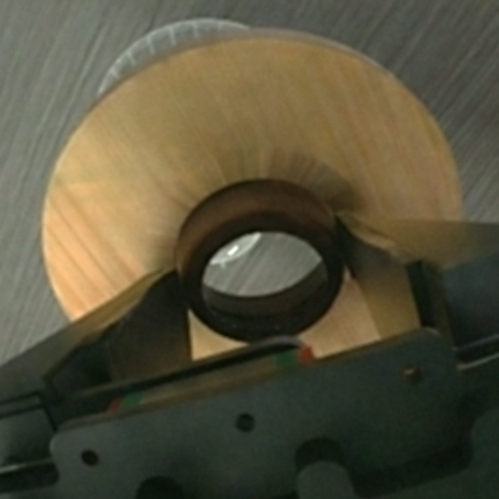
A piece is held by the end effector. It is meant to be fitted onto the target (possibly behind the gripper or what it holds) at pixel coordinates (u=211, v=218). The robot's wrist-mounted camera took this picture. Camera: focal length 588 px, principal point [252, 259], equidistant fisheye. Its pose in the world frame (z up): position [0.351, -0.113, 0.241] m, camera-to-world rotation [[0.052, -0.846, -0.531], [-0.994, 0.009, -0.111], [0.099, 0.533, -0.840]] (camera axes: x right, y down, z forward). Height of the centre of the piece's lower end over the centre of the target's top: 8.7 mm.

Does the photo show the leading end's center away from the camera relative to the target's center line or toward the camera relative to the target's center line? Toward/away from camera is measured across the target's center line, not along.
Away

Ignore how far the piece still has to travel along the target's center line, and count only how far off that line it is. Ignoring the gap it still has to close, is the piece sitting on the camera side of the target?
No

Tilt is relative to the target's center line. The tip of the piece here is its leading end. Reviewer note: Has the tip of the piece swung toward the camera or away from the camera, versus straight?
The tip has swung 2° toward the camera.

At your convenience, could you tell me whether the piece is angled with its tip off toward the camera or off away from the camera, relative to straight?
Toward

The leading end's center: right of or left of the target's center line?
Right

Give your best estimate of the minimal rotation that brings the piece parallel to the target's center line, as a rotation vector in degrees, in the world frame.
[0, 2, 0]

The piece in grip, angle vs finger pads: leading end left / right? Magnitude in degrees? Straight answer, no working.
0°

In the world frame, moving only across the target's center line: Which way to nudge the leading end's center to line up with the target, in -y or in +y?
+y

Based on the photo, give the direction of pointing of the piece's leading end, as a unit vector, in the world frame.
[0.03, 0.00, -1.00]
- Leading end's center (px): [254, 231]
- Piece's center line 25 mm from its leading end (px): [264, 281]
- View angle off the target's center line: 28°
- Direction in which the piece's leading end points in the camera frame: [-0.10, -0.56, 0.82]
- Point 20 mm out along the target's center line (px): [214, 252]
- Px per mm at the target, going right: 3.3
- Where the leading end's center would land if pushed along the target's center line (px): [251, 217]
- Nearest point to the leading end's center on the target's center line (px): [212, 232]
